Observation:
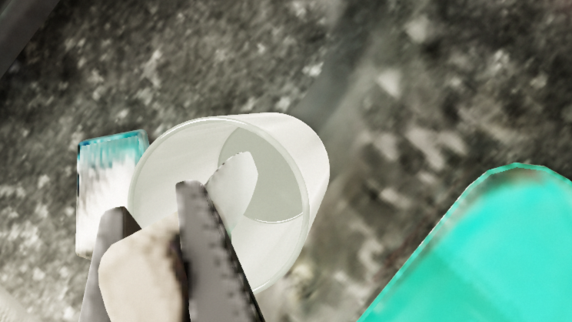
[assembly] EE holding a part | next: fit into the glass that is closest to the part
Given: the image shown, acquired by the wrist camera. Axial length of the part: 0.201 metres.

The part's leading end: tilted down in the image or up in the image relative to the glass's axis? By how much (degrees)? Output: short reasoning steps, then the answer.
Leading end at (252, 163)
50 mm back along its center line: (240, 173)
If it were straight, that would be at (222, 179)
The difference has a component of 7.3 px up in the image
At about 3.39 px/mm, that's 7.3 / 3.39 = 2.2 mm
Its rear end leans asin(2.2 / 50) = 3° that way, so its leading end points down in the image
=> down, 3 degrees
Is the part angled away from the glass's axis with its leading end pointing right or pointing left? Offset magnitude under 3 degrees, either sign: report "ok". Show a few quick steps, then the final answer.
Leading end at (252, 163)
50 mm back along its center line: (240, 173)
If it were straight, that would be at (222, 179)
The difference has a component of 17.4 px right
At about 3.33 px/mm, that's 17.4 / 3.33 = 5.2 mm
Its rear end leans asin(5.2 / 50) = 6° that way, so its leading end points left
=> left
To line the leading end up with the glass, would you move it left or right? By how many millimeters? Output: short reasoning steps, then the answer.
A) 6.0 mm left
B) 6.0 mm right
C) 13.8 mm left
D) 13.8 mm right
Leading end at (252, 163), glass at (215, 209)
Gap along the axis ≈ 1.7 mm
Pushed straight in, it lands at (253, 163)
Its miss has a component of 38.0 px right
Scale that way ≈ 2.75 px/mm
Offset = 38.0 / 2.75 = 13.8 mm
=> C
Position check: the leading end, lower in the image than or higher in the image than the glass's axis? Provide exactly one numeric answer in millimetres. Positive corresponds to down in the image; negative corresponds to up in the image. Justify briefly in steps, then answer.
Leading end at (252, 163), glass at (215, 209)
Gap along the axis ≈ 1.7 mm
Pushed straight in, it lands at (253, 163)
Its miss has a component of 47.4 px up in the image
Scale that way ≈ 2.79 px/mm
Offset = 47.4 / 2.79 = 17.0 mm
=> -17.0
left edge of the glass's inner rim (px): (132, 206)
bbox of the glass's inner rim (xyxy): [133, 123, 301, 295]
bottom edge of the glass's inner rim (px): (215, 296)
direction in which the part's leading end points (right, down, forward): [0.13, 0.01, 0.99]
